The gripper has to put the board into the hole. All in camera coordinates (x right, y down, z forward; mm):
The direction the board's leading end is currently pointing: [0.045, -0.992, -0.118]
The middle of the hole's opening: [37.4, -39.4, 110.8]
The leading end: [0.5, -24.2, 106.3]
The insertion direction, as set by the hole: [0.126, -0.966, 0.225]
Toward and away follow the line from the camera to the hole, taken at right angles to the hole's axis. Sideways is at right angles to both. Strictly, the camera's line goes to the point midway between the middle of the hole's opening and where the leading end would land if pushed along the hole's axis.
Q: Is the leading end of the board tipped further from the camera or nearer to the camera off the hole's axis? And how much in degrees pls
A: nearer, 20°

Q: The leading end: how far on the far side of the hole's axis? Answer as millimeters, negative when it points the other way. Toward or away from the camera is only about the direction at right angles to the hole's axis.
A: -5.1

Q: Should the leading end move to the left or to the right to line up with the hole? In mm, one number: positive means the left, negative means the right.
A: -34.3
